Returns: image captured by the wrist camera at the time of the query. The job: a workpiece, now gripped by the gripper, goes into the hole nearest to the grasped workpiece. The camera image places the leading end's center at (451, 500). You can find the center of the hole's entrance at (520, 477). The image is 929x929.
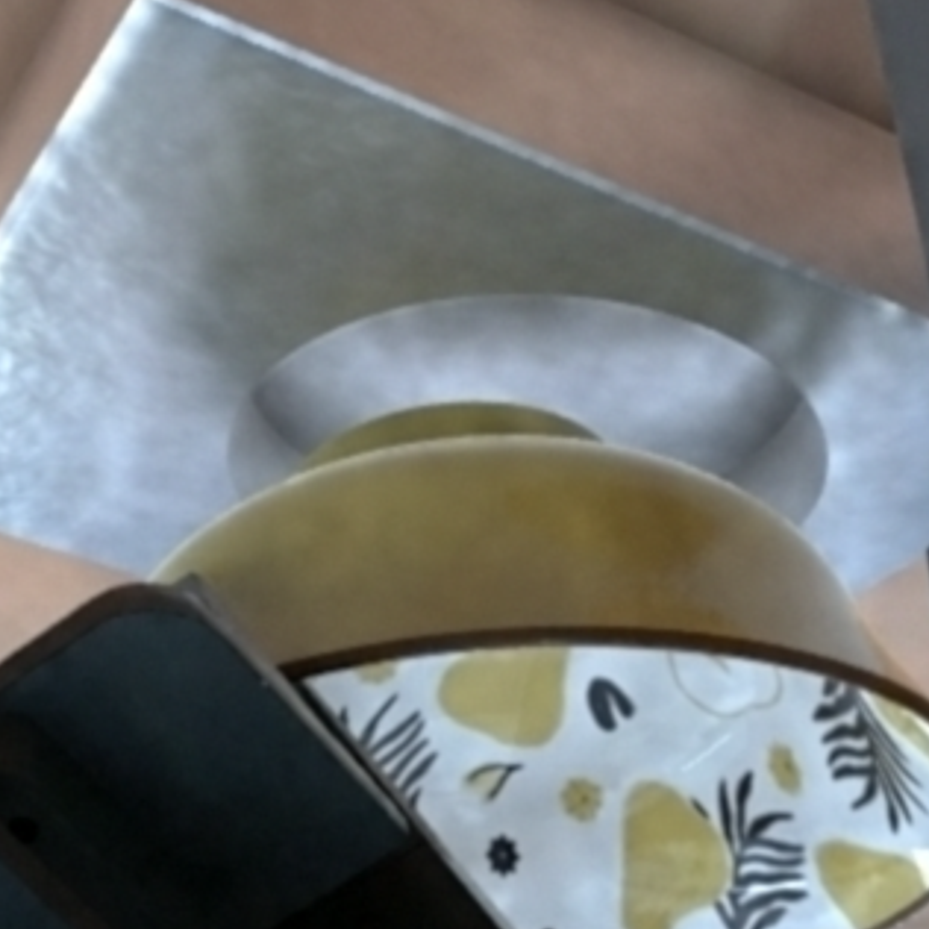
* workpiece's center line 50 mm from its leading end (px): (492, 829)
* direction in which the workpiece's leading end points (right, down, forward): [-0.04, -0.77, 0.64]
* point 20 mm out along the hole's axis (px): (521, 598)
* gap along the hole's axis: 4.2 mm
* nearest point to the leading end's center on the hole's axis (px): (520, 501)
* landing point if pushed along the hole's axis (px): (452, 475)
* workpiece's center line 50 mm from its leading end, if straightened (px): (444, 834)

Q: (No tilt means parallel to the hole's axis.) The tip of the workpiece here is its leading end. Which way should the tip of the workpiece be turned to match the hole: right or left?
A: Right

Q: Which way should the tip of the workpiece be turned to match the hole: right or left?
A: Right

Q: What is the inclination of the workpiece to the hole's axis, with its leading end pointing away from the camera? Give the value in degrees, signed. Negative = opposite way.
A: 2

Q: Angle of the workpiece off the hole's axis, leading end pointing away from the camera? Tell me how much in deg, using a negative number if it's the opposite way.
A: 2
